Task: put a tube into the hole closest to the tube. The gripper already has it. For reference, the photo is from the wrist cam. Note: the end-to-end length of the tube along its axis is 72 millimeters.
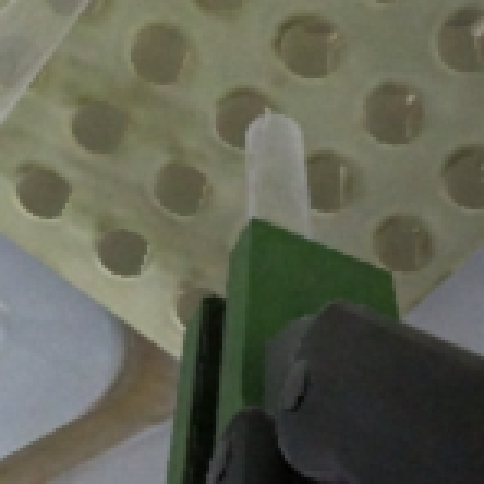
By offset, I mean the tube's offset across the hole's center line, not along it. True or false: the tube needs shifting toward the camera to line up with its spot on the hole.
True

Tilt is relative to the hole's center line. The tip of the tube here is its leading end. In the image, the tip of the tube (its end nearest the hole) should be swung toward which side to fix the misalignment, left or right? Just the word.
right

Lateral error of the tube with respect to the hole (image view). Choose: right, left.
Right

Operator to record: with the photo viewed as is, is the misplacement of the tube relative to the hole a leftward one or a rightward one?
Rightward

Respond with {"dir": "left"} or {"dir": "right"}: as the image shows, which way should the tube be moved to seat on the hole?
{"dir": "left"}
